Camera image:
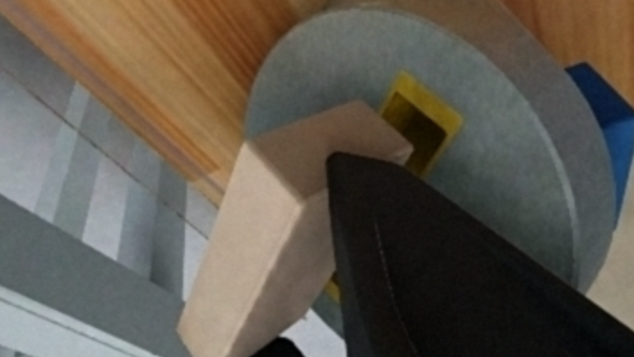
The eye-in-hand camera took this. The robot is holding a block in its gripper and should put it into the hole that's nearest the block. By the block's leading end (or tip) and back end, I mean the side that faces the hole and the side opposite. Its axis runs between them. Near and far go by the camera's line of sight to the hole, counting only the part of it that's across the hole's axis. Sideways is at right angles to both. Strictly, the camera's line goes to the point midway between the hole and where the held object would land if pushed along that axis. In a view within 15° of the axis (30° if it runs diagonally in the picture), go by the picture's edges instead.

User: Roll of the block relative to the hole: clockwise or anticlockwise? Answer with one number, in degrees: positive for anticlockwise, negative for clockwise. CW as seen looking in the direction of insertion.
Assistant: -1

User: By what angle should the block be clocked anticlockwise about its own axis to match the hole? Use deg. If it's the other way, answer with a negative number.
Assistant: 1

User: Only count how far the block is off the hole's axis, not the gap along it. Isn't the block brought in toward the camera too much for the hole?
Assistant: Yes
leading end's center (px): (330,222)
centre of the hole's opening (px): (365,203)
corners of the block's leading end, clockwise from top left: (361,96), (418,147), (306,316), (271,271)
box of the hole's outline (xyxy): [306, 89, 449, 292]
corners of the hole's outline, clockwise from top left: (395,89), (449,134), (341,292), (306,252)
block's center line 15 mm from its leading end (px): (278,252)
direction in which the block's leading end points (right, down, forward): [0.70, -0.25, 0.67]
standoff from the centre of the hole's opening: 17.3 mm
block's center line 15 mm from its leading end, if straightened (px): (278,252)
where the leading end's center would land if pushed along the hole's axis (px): (378,193)
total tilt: 0°
